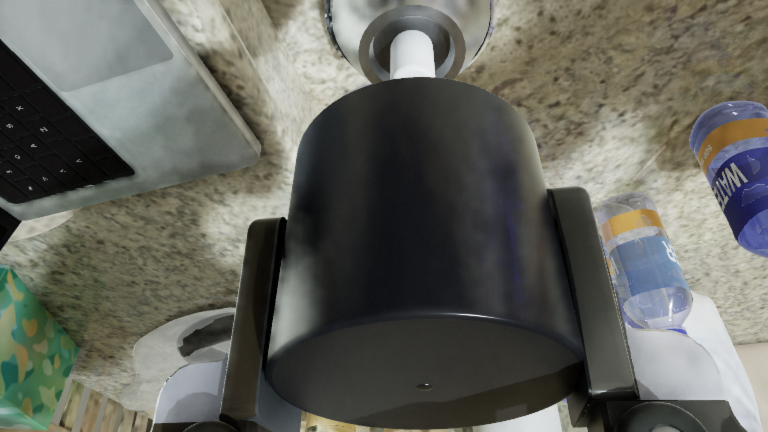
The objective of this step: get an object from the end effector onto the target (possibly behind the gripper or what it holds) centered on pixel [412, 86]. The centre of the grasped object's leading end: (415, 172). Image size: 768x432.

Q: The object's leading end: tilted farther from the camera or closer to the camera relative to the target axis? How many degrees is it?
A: closer, 1°
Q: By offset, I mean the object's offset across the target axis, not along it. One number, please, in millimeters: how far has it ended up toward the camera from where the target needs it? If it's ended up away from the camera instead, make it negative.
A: +3.8 mm
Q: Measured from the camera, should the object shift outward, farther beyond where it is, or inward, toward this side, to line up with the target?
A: Outward
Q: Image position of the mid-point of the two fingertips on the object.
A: (417, 217)
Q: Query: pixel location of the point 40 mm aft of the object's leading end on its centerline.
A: (422, 347)
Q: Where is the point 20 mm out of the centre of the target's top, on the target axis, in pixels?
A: (414, 139)
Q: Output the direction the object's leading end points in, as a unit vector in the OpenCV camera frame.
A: [0.01, -0.80, 0.60]
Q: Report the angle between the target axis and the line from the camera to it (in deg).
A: 38°
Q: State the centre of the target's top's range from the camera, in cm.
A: 14.3 cm
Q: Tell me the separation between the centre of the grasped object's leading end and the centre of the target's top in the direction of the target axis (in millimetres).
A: 34.4 mm
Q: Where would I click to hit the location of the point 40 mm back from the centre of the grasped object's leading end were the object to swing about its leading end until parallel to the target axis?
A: (421, 345)
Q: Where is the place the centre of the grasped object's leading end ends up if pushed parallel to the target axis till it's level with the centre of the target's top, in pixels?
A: (412, 74)
